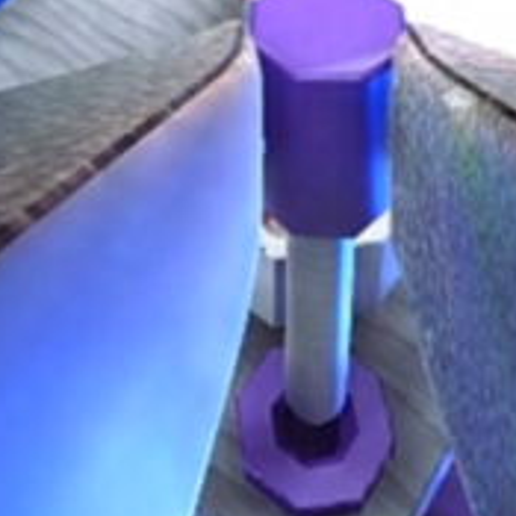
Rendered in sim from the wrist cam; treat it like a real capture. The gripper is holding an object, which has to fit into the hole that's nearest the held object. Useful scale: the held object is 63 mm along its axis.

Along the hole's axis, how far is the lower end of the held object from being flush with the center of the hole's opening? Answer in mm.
1.9 mm
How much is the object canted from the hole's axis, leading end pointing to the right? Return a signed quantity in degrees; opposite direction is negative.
0.7
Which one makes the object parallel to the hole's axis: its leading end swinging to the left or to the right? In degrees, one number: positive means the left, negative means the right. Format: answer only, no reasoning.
0.7
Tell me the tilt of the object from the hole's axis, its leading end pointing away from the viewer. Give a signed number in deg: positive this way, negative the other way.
-6.6
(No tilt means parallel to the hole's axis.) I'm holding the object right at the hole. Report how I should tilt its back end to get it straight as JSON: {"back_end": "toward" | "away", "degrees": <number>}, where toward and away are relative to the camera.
{"back_end": "toward", "degrees": 6.6}
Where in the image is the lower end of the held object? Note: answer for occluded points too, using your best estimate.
(314,408)
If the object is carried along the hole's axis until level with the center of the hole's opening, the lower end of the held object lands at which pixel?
(314,415)
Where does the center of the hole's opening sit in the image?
(314,420)
